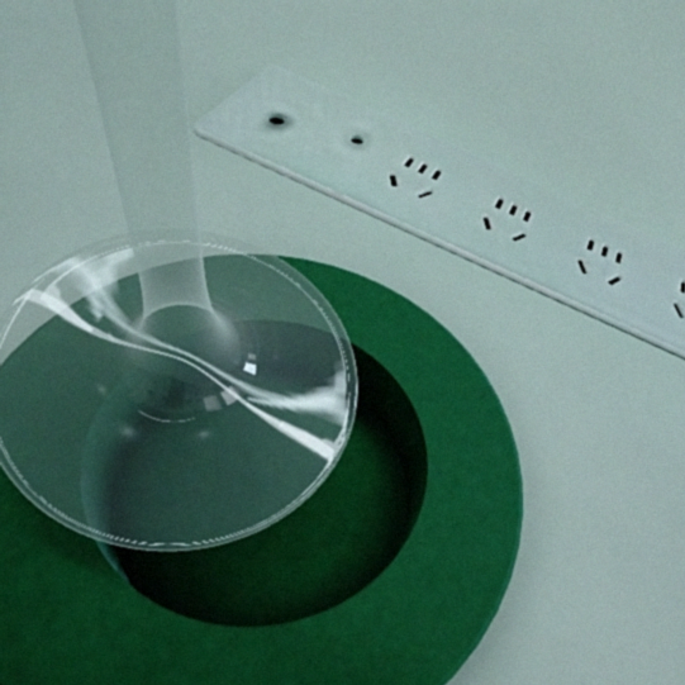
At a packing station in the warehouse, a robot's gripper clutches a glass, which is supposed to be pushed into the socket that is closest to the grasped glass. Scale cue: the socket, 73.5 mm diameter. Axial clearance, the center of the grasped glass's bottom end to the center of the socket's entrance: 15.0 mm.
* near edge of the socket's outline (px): (295, 620)
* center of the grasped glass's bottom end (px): (190, 377)
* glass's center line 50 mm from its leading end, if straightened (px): (136, 151)
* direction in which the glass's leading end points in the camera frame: [-0.30, 0.36, 0.88]
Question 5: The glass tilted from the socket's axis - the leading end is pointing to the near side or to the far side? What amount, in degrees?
far side, 10 degrees
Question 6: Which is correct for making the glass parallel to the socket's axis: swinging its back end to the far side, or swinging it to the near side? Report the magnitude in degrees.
far side, 10 degrees
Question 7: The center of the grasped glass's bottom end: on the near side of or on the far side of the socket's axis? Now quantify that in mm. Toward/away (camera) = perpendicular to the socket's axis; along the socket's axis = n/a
far side, 11.1 mm
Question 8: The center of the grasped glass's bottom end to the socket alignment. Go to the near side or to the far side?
near side
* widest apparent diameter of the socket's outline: 348 px
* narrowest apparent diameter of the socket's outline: 304 px
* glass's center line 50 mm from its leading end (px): (163, 203)
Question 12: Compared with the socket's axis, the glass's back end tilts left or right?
right
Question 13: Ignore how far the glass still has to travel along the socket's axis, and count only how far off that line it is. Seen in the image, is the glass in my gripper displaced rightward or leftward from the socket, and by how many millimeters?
Leftward, 13.4 mm
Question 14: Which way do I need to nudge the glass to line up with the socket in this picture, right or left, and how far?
Right, 13.4 mm
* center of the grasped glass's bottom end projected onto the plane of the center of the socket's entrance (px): (198, 414)
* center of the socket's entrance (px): (267, 449)
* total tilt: 10 degrees
